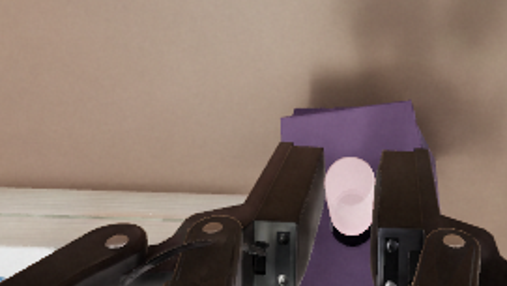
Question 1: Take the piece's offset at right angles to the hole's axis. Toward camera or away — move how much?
2.5 mm toward the camera.

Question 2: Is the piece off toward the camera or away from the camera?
away from the camera

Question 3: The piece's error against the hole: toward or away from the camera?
Away
